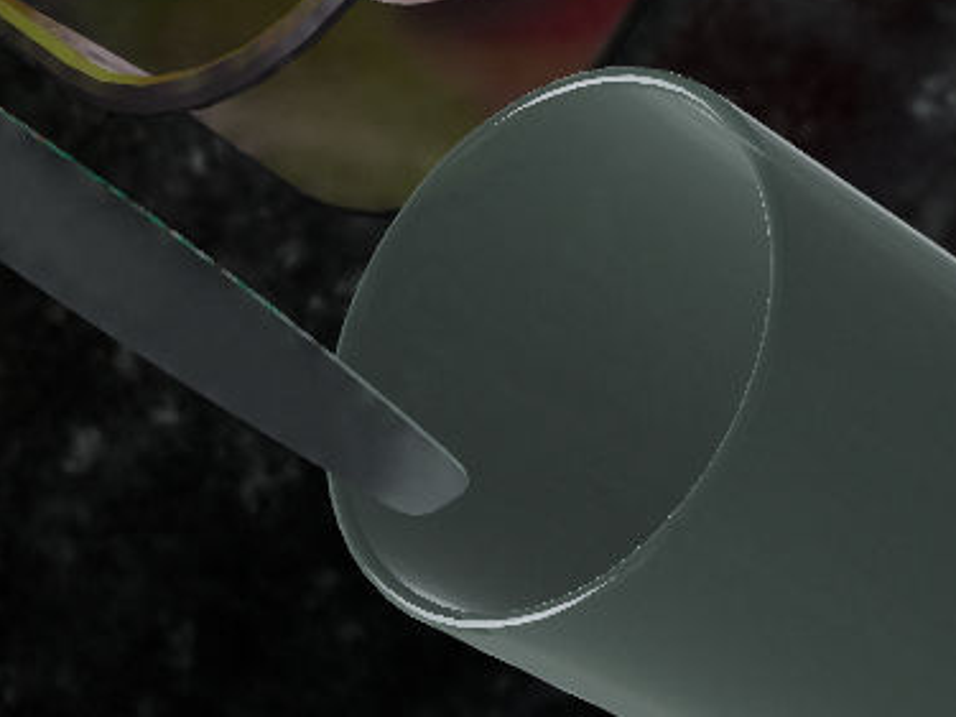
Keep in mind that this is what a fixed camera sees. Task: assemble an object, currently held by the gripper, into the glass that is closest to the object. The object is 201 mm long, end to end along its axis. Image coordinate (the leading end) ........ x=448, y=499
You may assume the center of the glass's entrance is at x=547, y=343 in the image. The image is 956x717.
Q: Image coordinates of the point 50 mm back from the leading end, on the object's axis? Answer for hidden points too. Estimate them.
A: x=143, y=298
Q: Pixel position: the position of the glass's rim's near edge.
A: x=725, y=435
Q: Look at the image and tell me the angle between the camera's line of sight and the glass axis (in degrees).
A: 47°
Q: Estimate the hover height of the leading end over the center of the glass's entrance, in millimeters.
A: 3 mm
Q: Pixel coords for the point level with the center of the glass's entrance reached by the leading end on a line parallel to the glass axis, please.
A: x=465, y=508
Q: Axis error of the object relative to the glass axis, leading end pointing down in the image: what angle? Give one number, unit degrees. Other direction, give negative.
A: 4
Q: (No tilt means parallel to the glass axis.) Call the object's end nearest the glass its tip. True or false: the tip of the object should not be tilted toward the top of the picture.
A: False
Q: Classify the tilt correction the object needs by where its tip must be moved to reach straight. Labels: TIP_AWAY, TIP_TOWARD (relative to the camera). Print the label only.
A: TIP_AWAY
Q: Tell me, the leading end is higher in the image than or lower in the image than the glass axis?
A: lower
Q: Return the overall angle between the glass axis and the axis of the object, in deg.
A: 5°
